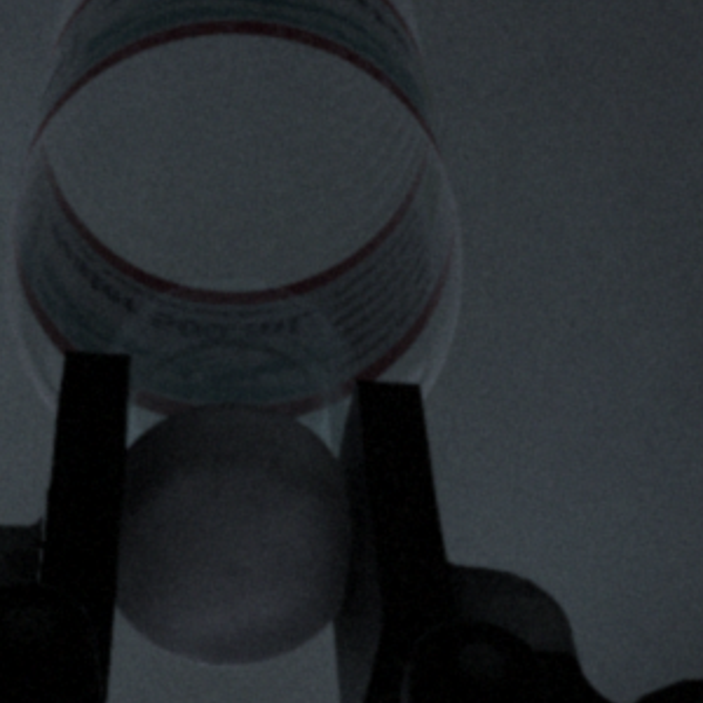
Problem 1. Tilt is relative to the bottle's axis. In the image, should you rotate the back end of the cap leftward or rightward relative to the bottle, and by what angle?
Leftward, 2°
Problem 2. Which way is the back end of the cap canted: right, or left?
It's canted right.
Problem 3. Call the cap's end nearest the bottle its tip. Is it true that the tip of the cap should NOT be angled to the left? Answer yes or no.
yes
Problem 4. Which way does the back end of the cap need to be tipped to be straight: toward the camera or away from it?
The back end needs to be tipped away from the camera.
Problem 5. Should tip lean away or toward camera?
toward
